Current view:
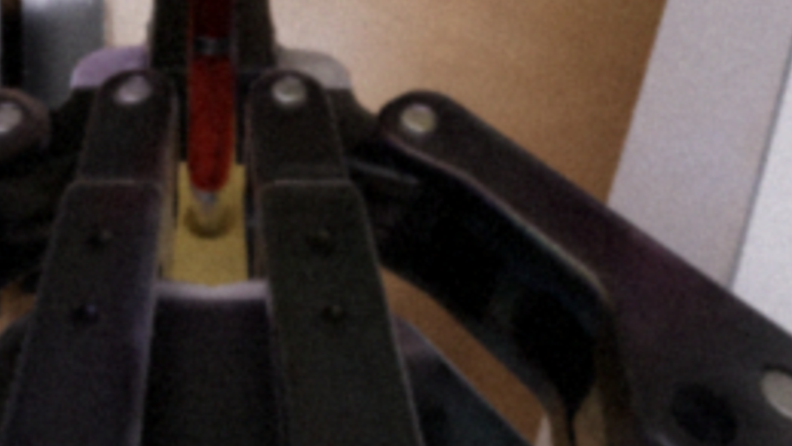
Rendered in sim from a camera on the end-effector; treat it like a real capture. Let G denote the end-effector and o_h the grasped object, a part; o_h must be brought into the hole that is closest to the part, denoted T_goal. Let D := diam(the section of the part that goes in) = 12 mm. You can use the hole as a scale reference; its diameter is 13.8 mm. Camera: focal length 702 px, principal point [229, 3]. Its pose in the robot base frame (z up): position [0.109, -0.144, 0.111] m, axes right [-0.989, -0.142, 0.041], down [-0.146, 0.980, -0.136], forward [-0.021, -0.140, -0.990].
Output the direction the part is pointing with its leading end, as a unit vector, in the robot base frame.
[-0.12, 0.82, -0.55]
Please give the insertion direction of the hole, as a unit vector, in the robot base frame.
[-0.11, 0.81, -0.57]
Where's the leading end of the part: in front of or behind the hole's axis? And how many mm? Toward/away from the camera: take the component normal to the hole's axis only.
in front, 3 mm
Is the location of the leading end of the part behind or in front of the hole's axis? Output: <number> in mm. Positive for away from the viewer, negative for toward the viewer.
-3
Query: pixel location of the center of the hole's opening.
[209, 219]
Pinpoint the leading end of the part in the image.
[208, 225]
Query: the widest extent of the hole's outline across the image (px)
53 px
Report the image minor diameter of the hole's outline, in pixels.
39 px
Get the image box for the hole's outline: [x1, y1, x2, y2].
[183, 200, 235, 239]
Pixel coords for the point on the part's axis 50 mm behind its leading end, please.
[210, 52]
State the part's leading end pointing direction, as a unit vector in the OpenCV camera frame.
[-0.02, 0.90, 0.43]
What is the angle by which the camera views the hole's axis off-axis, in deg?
45.9 degrees
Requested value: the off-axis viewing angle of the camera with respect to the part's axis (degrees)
46.6 degrees
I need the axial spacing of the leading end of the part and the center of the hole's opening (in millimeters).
1 mm
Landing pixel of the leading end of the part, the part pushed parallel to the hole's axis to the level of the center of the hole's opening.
[208, 229]
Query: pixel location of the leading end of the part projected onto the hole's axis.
[209, 216]
